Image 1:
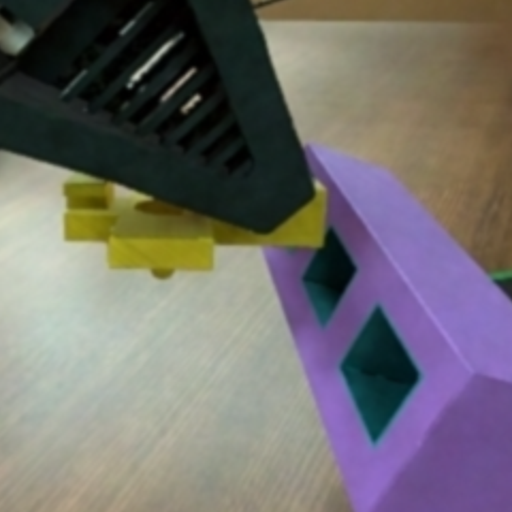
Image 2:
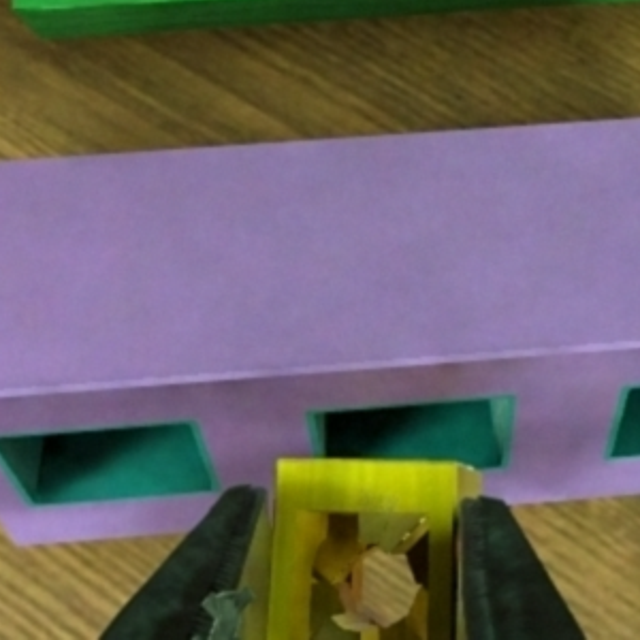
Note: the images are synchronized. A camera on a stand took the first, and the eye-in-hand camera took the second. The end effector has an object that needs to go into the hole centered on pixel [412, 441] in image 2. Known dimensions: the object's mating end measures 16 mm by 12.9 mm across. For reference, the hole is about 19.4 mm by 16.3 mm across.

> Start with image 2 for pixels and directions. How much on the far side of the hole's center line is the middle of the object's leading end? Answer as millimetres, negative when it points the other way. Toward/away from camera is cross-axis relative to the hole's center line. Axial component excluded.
-13.6
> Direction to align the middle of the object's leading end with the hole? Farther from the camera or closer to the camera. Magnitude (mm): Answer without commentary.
13.6 mm farther
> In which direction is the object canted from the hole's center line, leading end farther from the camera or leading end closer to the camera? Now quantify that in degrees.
21 degrees closer
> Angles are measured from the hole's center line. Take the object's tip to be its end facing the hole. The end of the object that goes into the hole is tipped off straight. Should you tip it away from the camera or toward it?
away
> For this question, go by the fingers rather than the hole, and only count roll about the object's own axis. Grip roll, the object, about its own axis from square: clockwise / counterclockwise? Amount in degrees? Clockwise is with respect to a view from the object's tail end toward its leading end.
12 degrees counterclockwise
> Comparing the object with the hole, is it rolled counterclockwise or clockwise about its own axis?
Counterclockwise
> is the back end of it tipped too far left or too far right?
left
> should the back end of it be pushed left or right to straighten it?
right
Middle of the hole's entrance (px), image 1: [327, 274]
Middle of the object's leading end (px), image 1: [318, 209]
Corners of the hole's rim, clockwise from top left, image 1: [330, 225], [357, 269], [323, 328], [301, 278]
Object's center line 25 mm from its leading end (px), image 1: [208, 207]
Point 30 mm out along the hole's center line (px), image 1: [209, 239]
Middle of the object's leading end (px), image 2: [383, 464]
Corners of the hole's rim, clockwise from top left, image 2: [313, 413], [508, 397], [501, 466], [326, 481]
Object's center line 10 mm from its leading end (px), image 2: [379, 583]
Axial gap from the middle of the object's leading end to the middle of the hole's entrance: 8.3 mm
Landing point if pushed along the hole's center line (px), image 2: [378, 381]
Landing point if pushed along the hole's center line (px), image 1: [349, 220]
